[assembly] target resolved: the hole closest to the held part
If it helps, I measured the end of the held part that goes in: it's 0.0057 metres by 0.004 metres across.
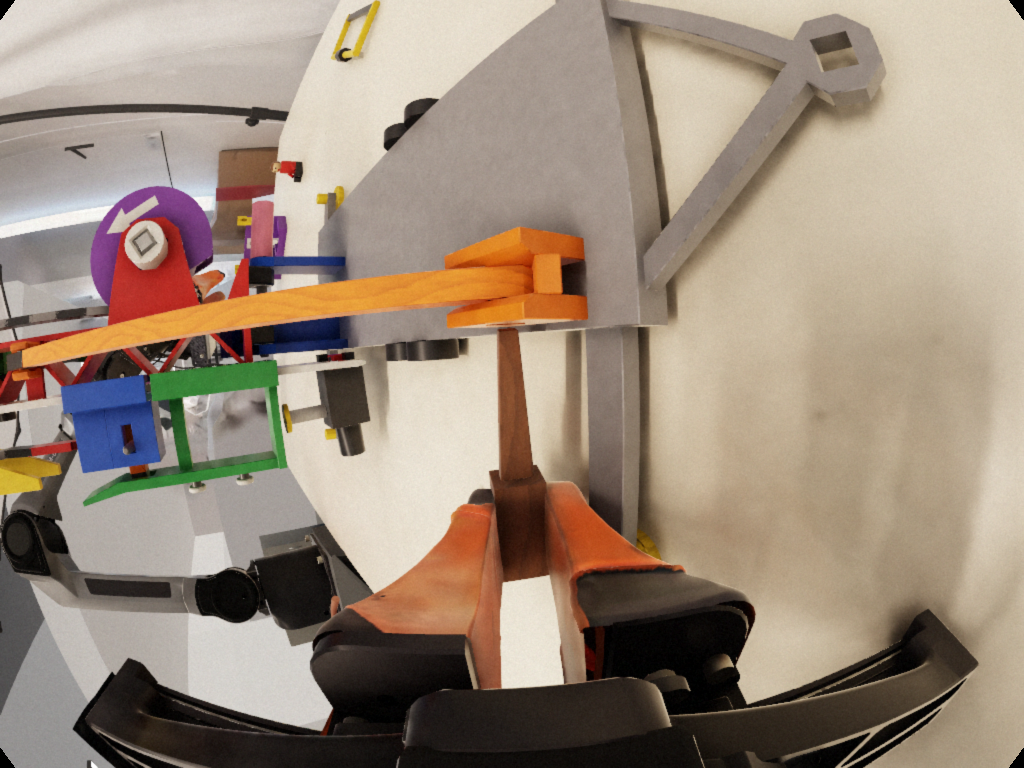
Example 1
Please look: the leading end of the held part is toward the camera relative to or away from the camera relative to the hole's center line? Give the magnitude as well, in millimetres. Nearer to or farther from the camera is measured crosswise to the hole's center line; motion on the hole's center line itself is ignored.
Hard to tell from this view: somewhere between 13.0 mm toward and 10.0 mm away. I'd look again from closer, or from another side.

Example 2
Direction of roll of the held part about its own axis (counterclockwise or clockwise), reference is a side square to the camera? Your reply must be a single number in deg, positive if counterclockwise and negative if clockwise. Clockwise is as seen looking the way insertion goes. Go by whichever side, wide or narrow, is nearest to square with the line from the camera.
-8

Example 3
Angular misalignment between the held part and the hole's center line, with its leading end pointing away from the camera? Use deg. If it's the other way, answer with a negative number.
-9

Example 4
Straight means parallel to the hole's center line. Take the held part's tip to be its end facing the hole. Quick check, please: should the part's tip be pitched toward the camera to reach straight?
No

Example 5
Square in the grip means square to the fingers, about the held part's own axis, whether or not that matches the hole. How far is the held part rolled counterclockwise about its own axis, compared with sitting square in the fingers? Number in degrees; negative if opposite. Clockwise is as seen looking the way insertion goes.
-8

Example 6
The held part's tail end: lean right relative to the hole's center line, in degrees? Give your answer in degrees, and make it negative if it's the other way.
0

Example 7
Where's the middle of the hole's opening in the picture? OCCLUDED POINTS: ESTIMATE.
[505, 323]

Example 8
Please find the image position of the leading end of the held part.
[507, 329]

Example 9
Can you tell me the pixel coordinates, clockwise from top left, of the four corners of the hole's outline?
[487, 324], [523, 322], [522, 323], [488, 325]

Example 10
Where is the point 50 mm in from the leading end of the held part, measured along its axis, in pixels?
[518, 507]

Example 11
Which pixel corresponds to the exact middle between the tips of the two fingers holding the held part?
[520, 511]

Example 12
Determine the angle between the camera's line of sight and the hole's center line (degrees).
87°

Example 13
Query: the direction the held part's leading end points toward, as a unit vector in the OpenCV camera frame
[-0.06, -0.97, -0.25]

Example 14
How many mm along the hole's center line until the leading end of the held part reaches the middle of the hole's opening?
1.5 mm

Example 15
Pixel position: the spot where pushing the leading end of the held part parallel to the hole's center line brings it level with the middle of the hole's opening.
[506, 323]

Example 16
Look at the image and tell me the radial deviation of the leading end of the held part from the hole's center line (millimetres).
2.7 mm
